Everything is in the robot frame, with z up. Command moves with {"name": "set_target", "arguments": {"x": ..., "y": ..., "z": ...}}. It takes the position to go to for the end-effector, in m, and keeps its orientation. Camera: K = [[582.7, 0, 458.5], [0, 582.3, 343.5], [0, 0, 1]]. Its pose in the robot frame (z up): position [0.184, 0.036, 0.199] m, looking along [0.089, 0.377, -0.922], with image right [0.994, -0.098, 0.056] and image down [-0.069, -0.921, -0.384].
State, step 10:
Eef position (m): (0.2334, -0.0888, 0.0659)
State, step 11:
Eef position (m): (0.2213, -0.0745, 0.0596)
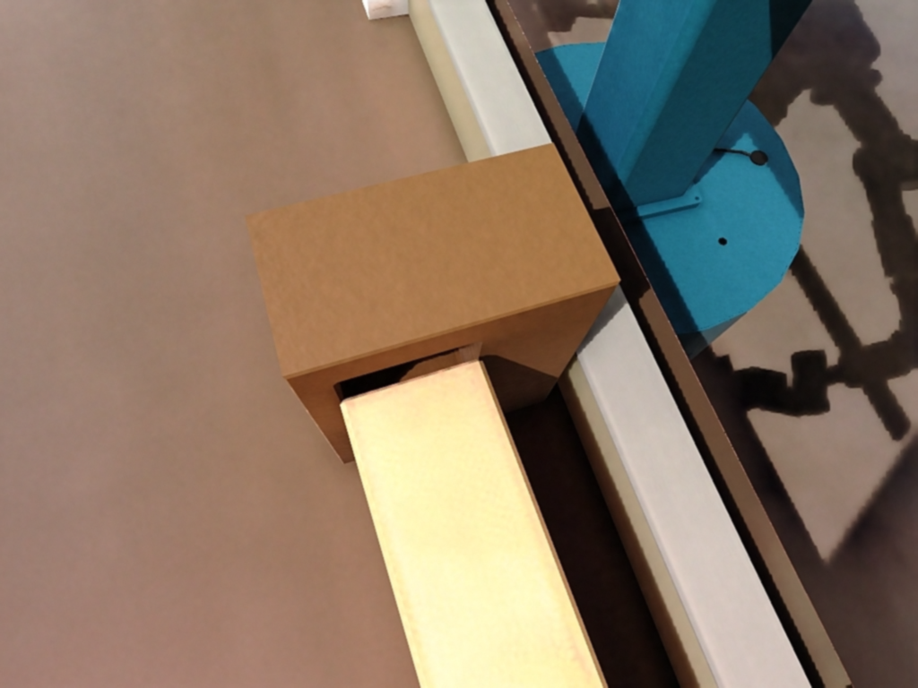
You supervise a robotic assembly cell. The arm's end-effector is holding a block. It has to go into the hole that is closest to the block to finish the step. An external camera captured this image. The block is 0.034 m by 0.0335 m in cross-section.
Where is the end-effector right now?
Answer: (0.2213, -0.0745, 0.0596)
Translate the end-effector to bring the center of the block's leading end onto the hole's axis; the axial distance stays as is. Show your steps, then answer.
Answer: Now at (0.2213, -0.0745, 0.0596)
Move by (0.0006, 0.0001, 0.0021)
x: 0.2213 + 0.0006 = 0.2219
y: -0.0745 + 0.0001 = -0.0744
z: 0.0596 + 0.0021 = 0.0617
Final answer: {"name": "set_target", "arguments": {"x": 0.2219, "y": -0.0744, "z": 0.0617}}
